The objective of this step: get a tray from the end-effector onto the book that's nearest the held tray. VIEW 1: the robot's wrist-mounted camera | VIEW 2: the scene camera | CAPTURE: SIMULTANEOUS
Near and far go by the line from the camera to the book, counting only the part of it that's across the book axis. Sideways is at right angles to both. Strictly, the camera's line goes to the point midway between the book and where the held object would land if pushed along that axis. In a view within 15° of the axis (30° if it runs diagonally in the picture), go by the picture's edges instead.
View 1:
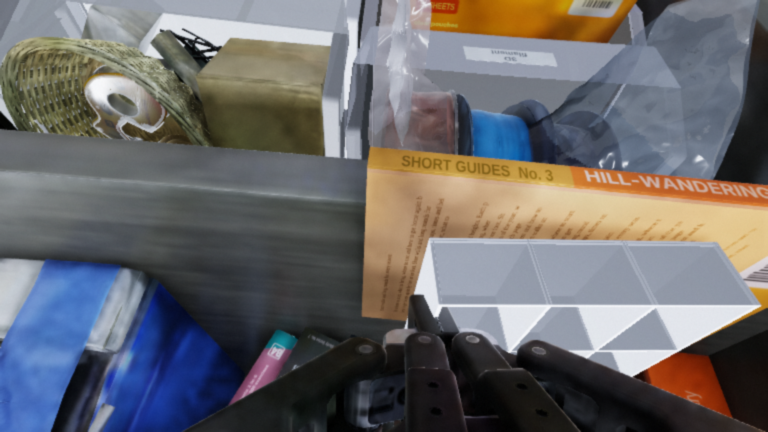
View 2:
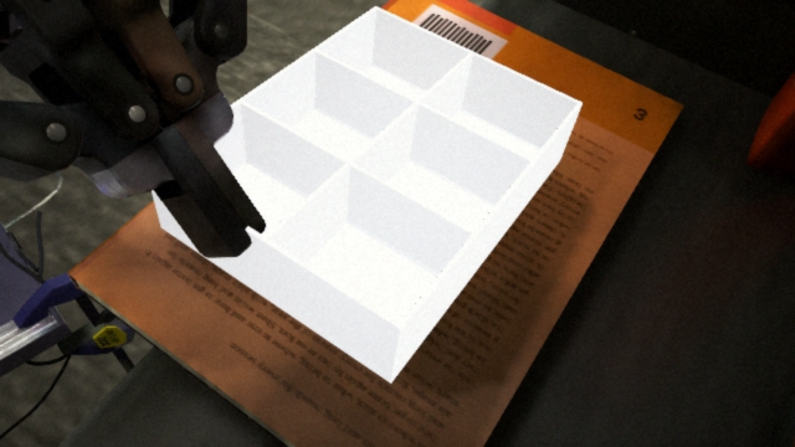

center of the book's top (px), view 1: (572, 283)
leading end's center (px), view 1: (534, 293)
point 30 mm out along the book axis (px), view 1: (586, 342)
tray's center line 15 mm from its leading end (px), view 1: (543, 322)
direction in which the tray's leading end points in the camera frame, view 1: [-0.03, -0.78, 0.62]
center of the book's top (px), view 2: (420, 176)
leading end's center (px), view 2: (378, 191)
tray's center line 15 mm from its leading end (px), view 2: (382, 160)
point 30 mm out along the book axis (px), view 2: (430, 121)
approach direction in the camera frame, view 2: [-0.09, 0.57, 0.82]
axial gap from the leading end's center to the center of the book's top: 0.98 cm
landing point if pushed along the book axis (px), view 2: (376, 207)
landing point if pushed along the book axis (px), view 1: (531, 274)
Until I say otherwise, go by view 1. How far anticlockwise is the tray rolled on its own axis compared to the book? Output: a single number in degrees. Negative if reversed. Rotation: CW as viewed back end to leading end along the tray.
0
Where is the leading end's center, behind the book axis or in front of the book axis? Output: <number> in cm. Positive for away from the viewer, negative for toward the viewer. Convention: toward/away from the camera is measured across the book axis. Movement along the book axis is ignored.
-1.41
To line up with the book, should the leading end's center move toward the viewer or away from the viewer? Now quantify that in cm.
1.41 cm away
